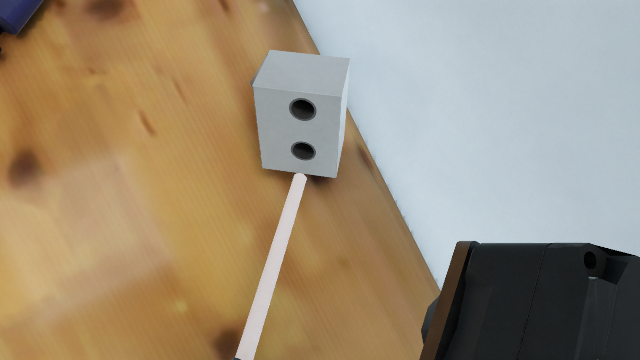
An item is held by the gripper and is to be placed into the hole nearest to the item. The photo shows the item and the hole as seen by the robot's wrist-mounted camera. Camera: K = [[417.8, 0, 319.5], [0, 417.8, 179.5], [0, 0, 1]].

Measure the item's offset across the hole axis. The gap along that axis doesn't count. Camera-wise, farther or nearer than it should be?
Nearer
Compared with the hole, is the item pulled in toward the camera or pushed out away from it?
Pulled in
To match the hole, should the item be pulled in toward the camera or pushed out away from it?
Pushed out
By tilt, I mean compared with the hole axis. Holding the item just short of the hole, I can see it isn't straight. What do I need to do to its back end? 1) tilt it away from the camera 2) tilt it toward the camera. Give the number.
2
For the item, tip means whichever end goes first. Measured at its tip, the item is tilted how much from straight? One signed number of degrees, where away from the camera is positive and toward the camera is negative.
-3°
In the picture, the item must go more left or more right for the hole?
More left
